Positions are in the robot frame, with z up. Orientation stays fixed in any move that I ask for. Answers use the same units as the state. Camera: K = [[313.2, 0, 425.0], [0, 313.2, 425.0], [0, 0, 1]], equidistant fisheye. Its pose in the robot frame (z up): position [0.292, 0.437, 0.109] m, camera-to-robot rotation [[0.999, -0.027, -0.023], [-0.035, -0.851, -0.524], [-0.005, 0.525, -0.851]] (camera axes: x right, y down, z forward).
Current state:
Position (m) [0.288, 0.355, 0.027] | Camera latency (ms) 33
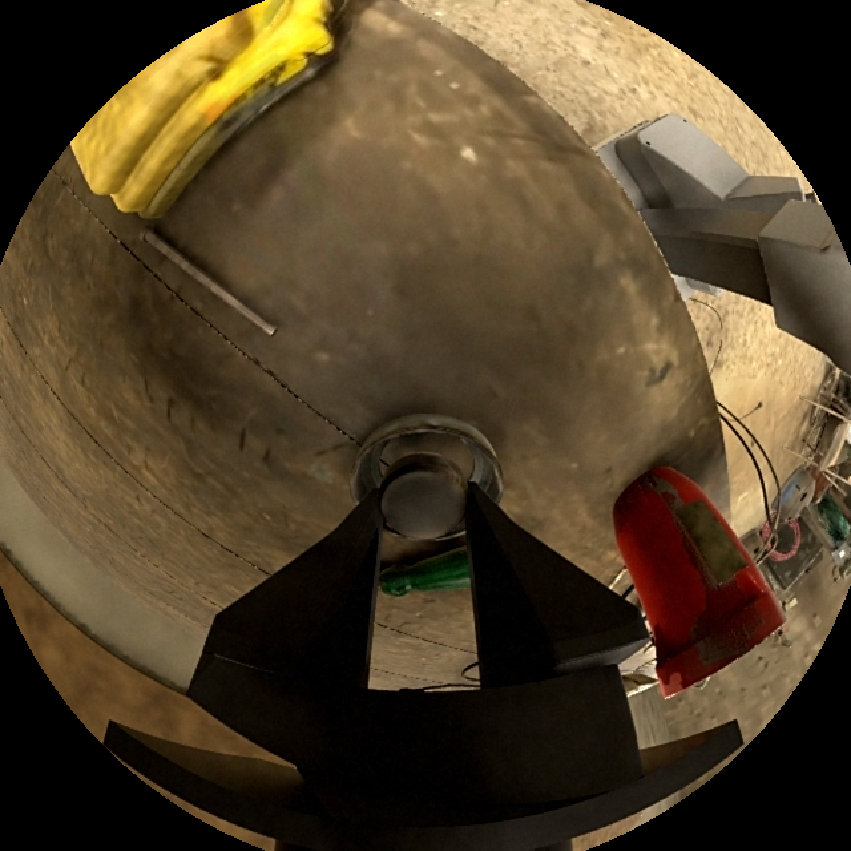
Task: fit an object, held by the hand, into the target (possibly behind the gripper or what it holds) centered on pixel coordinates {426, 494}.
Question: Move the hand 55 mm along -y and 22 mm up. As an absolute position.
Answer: [0.288, 0.300, 0.049]
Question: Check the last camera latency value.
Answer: 33 ms
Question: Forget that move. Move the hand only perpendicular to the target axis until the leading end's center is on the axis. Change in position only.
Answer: [0.001, -0.009, 0.000]
